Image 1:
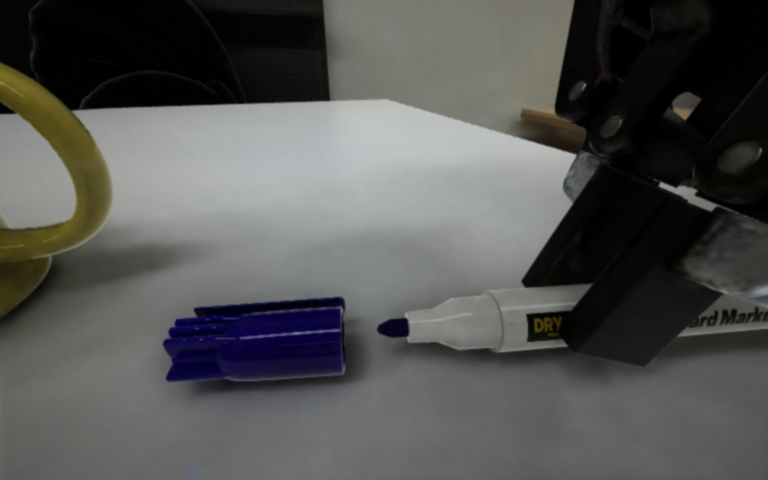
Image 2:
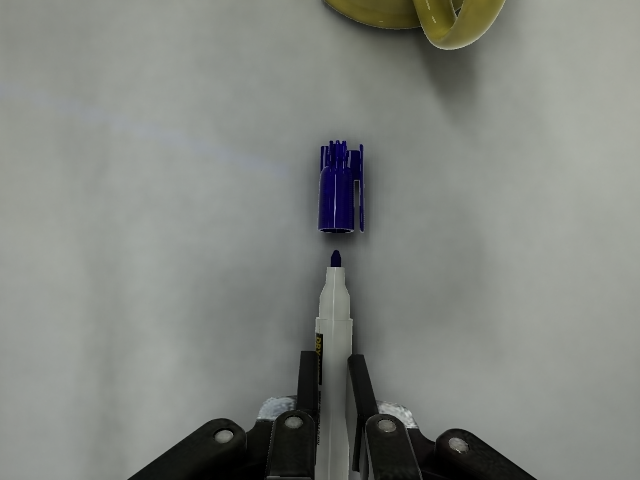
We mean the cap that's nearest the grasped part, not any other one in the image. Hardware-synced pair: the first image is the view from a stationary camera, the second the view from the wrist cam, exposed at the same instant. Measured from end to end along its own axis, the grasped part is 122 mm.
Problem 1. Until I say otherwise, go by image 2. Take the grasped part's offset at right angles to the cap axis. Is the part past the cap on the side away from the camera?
No
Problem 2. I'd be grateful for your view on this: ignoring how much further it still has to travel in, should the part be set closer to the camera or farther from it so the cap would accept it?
farther
